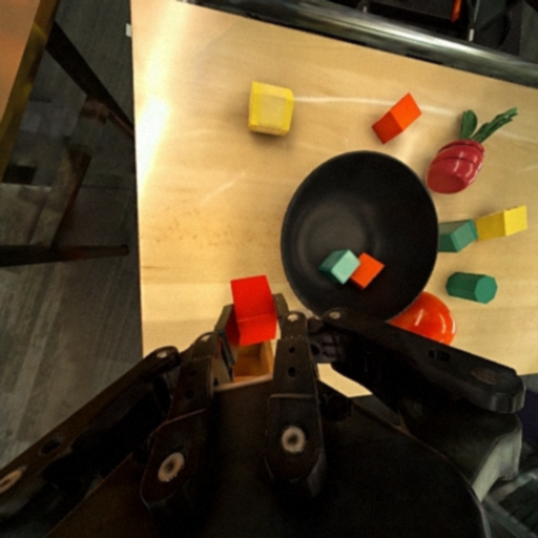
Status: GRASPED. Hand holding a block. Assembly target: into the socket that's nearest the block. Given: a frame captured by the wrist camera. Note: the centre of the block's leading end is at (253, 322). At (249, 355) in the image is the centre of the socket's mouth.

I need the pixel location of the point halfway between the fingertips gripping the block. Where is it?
(256, 312)
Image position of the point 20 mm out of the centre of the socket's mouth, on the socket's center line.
(252, 337)
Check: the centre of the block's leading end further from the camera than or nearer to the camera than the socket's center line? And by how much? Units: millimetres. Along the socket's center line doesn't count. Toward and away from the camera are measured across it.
10.6 mm further
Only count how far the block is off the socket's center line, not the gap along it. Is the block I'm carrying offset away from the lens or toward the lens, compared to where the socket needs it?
It's offset away from the lens.
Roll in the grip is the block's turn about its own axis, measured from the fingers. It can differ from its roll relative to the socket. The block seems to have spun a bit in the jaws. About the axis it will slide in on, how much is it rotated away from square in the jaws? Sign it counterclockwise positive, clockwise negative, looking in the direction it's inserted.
5°
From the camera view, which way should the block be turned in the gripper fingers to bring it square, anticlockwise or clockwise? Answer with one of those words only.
clockwise
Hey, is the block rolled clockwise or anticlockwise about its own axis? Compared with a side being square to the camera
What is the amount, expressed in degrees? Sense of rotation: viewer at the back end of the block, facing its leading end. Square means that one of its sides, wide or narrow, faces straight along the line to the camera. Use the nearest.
8° anticlockwise
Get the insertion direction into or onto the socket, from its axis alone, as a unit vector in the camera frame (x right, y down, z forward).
[-0.18, 0.89, 0.43]
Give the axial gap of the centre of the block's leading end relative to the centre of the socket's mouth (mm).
26.0
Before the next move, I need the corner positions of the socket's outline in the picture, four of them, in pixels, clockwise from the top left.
(231, 337), (263, 337), (270, 375), (231, 377)
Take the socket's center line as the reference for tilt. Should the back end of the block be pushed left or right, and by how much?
Right, 7°
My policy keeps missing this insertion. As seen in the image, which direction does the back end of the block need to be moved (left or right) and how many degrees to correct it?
Right, 7 degrees
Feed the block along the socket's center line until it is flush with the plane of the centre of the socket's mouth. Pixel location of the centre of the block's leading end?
(249, 345)
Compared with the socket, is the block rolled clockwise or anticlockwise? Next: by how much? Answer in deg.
6° anticlockwise
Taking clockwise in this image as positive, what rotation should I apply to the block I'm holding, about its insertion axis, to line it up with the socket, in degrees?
+6°
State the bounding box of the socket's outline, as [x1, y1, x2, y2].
[231, 337, 270, 377]
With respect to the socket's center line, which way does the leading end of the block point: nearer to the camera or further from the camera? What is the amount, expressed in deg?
20° further
